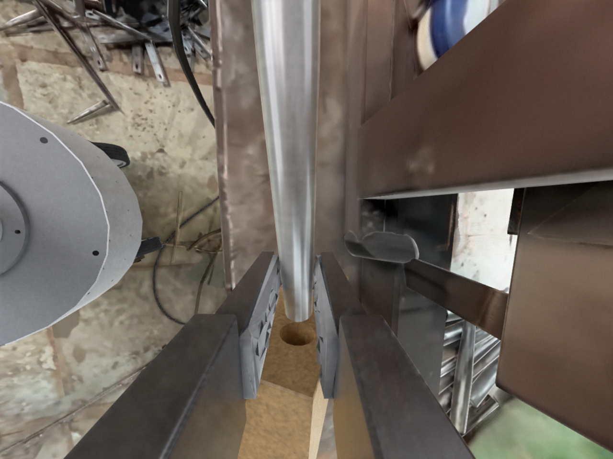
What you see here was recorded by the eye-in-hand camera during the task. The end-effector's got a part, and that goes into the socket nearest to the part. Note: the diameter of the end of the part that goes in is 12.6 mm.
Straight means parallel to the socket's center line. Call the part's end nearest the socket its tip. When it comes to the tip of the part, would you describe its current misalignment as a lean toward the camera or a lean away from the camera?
Away
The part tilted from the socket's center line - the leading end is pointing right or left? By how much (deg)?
right, 5°
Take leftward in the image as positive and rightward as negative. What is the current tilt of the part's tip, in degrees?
-5°
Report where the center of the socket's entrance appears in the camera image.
(297, 333)
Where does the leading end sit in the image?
(298, 313)
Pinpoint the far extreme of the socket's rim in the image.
(298, 322)
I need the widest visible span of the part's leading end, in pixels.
27 px
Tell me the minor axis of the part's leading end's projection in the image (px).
21 px
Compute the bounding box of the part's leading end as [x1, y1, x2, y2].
[285, 303, 312, 324]
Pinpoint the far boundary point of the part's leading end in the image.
(299, 303)
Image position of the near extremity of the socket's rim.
(296, 345)
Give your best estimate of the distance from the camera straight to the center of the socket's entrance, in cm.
9.3 cm
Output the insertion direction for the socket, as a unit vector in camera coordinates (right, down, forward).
[-0.07, 0.99, 0.11]
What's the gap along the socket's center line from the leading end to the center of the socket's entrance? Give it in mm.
9.1 mm
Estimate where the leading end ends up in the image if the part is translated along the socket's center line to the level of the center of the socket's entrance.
(297, 333)
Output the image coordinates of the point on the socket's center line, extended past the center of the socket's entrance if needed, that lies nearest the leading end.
(298, 312)
